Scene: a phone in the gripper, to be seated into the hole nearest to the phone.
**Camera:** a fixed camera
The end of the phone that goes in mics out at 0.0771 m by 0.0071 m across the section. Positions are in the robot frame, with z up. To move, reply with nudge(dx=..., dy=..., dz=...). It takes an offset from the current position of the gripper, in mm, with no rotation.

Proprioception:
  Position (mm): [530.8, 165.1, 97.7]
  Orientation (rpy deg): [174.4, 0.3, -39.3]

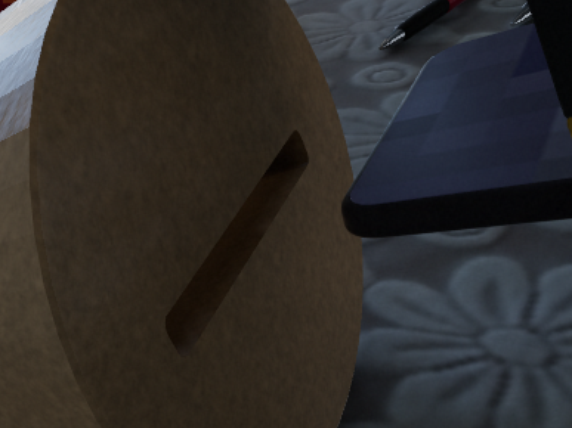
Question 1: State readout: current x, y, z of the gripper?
[530.8, 165.1, 97.7]
